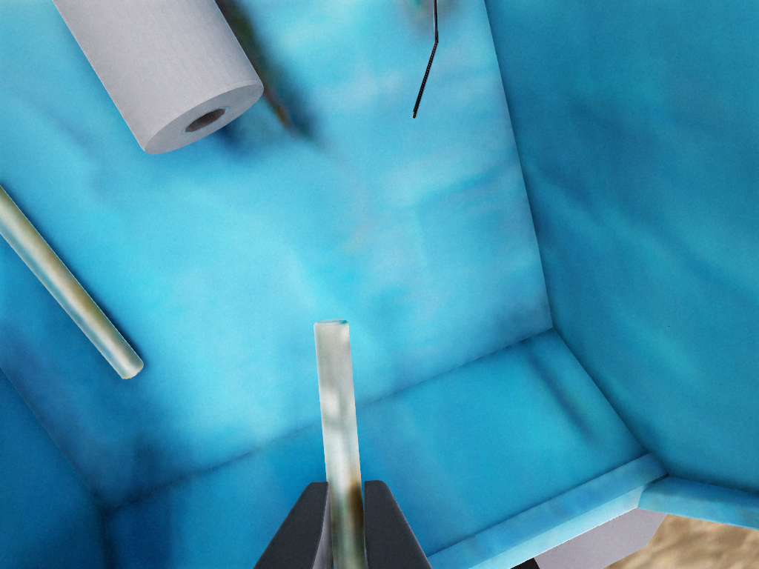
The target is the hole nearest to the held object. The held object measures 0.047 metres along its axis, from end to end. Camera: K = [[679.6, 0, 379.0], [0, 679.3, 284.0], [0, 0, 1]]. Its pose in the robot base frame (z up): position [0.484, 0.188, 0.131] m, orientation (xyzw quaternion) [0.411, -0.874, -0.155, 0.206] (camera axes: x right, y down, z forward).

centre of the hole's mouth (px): (205, 120)
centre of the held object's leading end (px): (330, 321)
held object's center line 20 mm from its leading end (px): (341, 451)
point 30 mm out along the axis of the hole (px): (317, 308)
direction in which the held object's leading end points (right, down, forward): [-0.08, -0.99, -0.08]

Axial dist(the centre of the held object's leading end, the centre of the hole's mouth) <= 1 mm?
no
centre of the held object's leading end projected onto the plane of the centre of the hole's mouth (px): (214, 124)

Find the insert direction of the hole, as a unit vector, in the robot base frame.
[0.90, -0.15, -0.41]

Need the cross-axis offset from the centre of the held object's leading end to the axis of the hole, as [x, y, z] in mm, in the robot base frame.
[2.0, -0.1, 4.5]

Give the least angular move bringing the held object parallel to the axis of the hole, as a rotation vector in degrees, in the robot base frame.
[10, -3, 23]

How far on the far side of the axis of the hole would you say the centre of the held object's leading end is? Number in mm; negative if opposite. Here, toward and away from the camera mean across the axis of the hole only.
4.9

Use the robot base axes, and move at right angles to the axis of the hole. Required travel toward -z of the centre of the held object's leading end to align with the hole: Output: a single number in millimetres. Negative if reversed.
-4.5
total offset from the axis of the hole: 5.0 mm
